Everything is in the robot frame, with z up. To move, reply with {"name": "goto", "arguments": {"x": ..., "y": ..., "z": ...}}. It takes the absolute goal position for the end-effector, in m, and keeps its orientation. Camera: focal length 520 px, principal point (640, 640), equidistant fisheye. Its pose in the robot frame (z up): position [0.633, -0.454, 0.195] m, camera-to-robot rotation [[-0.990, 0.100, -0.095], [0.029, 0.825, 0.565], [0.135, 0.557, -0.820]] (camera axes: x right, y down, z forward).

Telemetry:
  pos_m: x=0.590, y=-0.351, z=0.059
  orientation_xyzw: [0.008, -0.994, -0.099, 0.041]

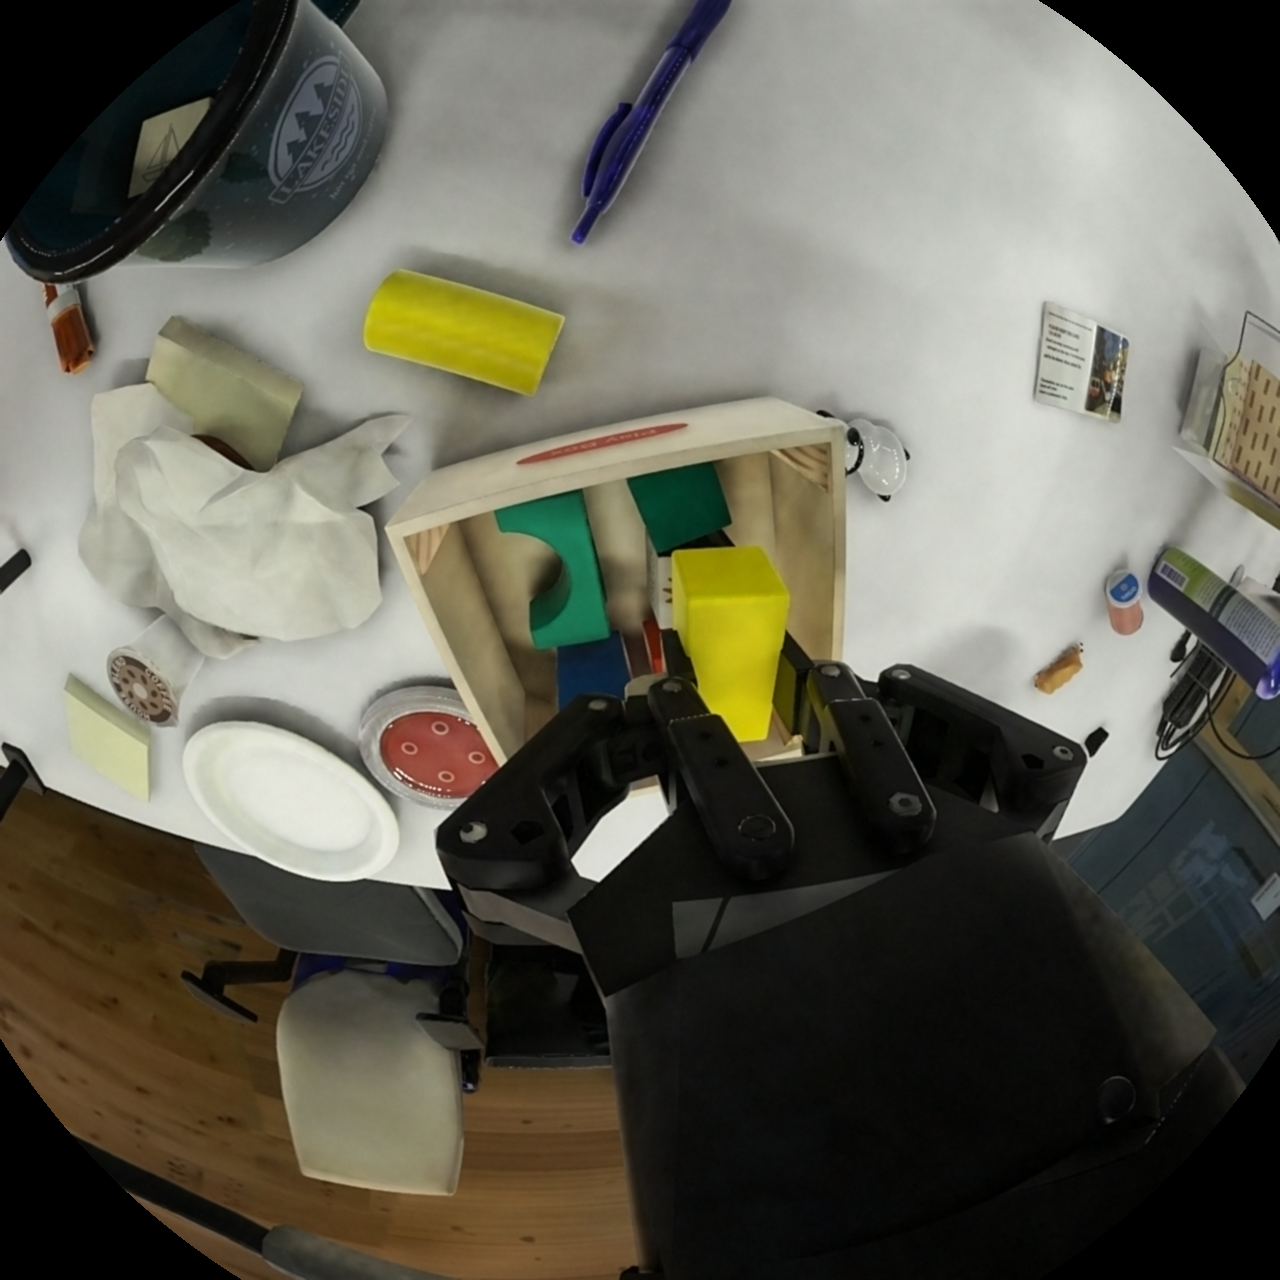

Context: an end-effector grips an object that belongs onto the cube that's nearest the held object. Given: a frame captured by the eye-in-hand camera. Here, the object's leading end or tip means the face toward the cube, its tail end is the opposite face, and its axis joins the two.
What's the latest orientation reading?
[0.008, -0.994, -0.099, 0.041]
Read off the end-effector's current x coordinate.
0.590 m
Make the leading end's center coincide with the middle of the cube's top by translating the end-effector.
{"name": "goto", "arguments": {"x": 0.592, "y": -0.355, "z": 0.042}}
